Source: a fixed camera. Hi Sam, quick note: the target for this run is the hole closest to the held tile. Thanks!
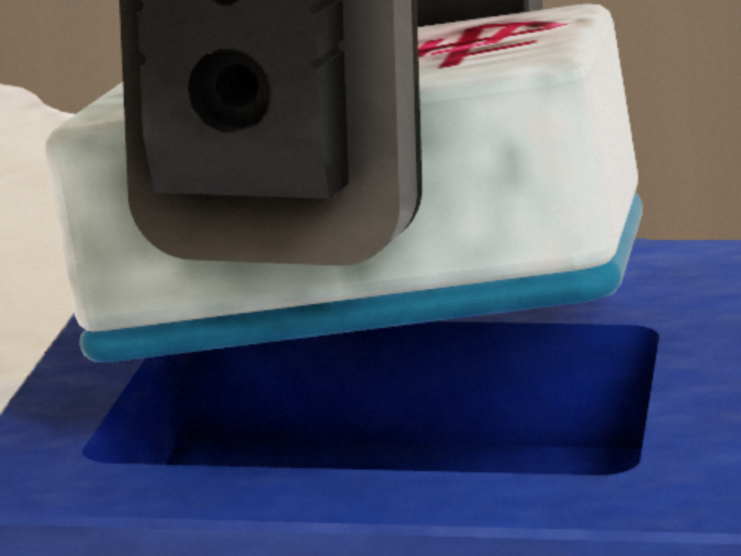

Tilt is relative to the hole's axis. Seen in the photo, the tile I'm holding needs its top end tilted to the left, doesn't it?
No

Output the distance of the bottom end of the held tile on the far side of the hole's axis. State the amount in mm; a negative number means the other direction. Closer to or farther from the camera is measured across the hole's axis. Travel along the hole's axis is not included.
+0.5

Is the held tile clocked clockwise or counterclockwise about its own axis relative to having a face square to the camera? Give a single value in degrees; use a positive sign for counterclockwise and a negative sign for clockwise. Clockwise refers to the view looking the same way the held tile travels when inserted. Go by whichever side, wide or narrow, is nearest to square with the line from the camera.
-12.3

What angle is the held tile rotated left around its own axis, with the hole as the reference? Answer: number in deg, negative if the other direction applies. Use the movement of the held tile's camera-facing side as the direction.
-0.5

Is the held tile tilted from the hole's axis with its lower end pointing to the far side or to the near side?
Near side

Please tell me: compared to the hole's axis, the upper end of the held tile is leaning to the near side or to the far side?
Far side

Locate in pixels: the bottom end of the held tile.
(381, 288)

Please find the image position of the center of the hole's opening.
(389, 391)

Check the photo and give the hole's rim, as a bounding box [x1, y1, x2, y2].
[74, 316, 678, 476]

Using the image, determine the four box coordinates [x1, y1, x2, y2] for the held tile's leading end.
[75, 212, 664, 369]

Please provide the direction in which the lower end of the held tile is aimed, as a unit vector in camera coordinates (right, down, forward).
[0.16, 0.98, 0.14]

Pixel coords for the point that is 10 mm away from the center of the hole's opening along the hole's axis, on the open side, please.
(384, 278)

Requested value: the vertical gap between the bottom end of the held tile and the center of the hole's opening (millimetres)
9.0

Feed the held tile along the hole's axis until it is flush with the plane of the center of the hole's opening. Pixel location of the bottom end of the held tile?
(386, 389)
